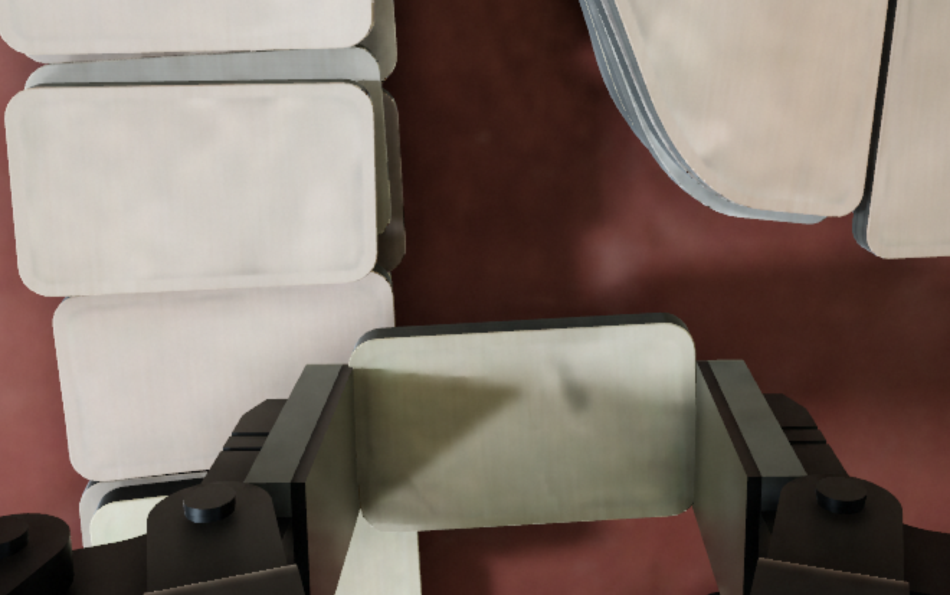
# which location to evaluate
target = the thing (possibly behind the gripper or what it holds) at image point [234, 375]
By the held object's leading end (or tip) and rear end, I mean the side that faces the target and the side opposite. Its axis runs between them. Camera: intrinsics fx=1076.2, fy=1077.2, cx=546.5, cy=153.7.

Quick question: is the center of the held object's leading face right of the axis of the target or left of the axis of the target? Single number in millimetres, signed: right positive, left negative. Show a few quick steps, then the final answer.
Leading end at [525, 415], target at [234, 375]
Gap along the axis ≈ 12.2 mm
Pushed straight on, it lands at [513, 381]
Its miss has a component of 278.0 px right
Scale that way ≈ 6.76 px/mm
Offset = 278.0 / 6.76 = 41.1 mm
Answer: +41.1
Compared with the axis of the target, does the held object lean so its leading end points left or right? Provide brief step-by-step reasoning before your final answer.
Leading end at [525, 415]
10 mm back along its center line: [526, 446]
If it were straight, that would be at [537, 447]
The difference has a component of 11.2 px left
At about 7.4 px/mm, that's 11.2 / 7.4 = 1.5 mm
Its rear end leans asin(1.5 / 10) = 9° that way, so its leading end points right
Answer: Right
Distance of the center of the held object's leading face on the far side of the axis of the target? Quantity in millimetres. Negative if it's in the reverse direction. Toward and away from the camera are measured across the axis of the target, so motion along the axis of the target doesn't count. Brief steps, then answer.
Leading end at [525, 415], target at [234, 375]
Gap along the axis ≈ 12.2 mm
Pushed straight on, it lands at [513, 381]
Its miss has a component of 34.7 px away from the camera
Scale that way ≈ 6.26 px/mm
Offset = 34.7 / 6.26 = 5.5 mm
Answer: +5.5
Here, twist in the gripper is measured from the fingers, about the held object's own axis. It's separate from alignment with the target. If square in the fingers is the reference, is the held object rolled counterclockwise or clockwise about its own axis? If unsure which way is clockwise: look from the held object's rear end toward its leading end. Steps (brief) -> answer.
Across its leading end, its midline runs from [358, 424] to [692, 405]
Square in the fingers, that would run from [358, 417] to [692, 413]
So it's rolled about 3° counterclockwise
Answer: Counterclockwise
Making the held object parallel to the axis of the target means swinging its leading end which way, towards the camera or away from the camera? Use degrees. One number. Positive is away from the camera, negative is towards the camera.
-1
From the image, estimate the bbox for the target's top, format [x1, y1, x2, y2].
[46, 265, 405, 486]
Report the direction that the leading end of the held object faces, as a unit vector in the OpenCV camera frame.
[-0.03, -0.17, 0.98]
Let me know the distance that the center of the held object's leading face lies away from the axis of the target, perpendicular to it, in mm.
41.5 mm
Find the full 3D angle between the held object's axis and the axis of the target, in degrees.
9°
